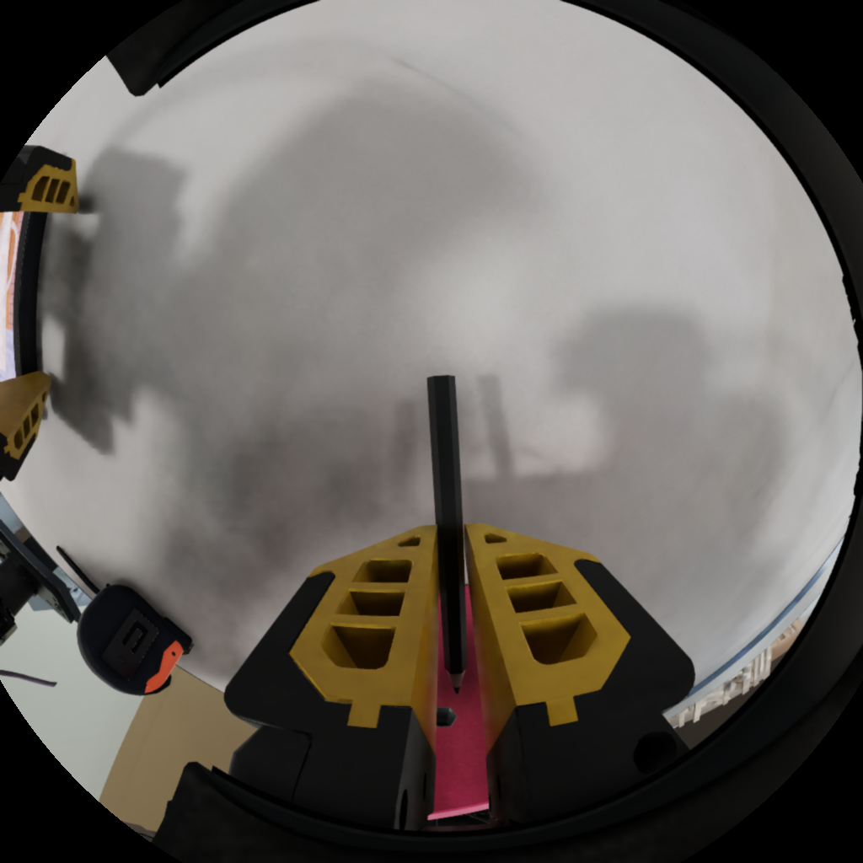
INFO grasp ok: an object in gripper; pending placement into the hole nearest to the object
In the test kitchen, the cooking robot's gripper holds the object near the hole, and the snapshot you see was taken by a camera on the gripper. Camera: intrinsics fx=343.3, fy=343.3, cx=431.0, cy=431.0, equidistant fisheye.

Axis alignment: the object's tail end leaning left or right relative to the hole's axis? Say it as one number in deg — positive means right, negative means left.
-8

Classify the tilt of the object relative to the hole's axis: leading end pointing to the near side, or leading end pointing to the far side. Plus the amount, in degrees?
18° to the near side

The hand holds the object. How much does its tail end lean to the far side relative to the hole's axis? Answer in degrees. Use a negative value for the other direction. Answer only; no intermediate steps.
18

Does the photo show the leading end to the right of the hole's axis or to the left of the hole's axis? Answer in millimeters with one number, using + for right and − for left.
2.9

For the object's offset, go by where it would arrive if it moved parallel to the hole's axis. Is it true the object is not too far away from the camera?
No

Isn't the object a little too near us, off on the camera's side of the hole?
No

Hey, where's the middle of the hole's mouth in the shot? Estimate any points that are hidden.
(443, 716)

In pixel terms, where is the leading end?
(456, 692)

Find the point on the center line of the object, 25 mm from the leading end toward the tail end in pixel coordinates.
(454, 641)

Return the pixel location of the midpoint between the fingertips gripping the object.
(450, 537)

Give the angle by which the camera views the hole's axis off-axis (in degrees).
21

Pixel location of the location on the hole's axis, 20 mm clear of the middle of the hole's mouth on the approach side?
(447, 696)

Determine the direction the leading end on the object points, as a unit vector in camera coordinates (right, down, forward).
[0.06, 1.00, 0.05]

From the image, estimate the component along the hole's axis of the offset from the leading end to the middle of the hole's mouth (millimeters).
8.7

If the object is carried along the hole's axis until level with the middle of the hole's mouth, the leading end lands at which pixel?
(454, 701)
